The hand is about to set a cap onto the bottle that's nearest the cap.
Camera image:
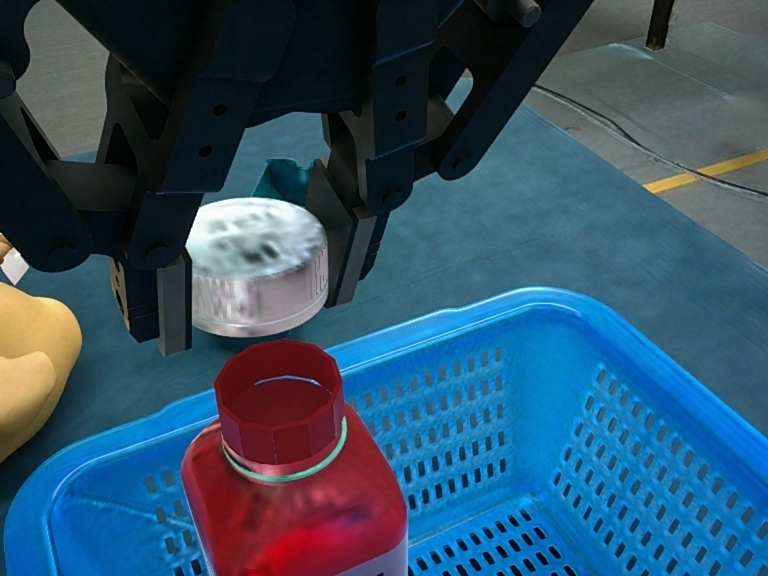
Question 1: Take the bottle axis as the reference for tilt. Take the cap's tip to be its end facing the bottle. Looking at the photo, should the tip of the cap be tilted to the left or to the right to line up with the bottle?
To the right.

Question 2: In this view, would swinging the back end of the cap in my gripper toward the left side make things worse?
No

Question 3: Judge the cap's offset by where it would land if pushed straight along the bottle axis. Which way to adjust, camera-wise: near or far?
Near.

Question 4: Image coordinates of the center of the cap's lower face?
(251, 288)

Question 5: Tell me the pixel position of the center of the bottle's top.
(278, 382)

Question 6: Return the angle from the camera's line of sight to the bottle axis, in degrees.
45.9

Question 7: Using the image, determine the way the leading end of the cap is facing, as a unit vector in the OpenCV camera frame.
[-0.04, 0.82, 0.58]

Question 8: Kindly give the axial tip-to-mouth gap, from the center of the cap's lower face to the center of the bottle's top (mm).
23.0

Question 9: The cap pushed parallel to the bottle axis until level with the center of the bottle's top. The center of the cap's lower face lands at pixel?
(260, 354)

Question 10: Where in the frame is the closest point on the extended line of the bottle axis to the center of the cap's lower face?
(269, 315)
